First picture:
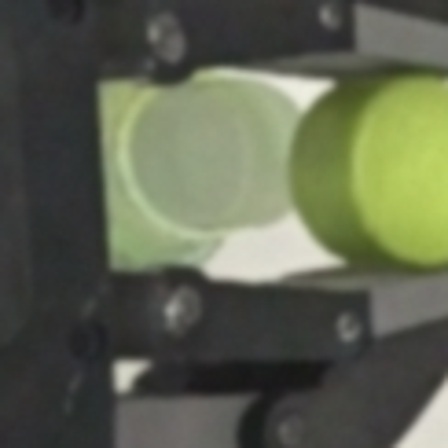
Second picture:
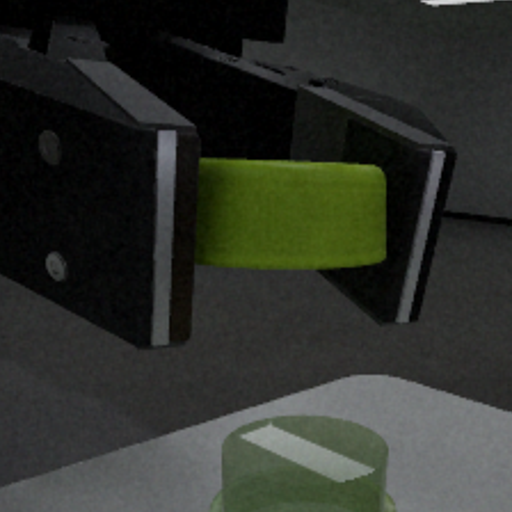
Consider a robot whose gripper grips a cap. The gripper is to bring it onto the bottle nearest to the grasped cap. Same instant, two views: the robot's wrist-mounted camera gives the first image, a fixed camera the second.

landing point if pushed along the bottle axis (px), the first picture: (242, 178)
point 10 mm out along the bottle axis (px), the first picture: (294, 150)

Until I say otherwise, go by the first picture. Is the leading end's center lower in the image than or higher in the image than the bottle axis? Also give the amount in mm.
lower, 4.3 mm

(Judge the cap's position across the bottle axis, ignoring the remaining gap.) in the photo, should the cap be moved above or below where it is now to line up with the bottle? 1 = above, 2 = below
1
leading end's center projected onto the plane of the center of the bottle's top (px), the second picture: (275, 446)

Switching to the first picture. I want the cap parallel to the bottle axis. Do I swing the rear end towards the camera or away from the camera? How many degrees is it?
away, 3 deg

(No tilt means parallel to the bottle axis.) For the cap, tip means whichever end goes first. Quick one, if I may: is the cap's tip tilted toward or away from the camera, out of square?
Away
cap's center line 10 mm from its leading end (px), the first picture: (422, 170)
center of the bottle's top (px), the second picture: (306, 446)
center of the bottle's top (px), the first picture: (251, 152)
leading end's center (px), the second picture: (278, 255)
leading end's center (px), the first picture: (375, 172)
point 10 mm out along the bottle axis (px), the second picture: (308, 385)
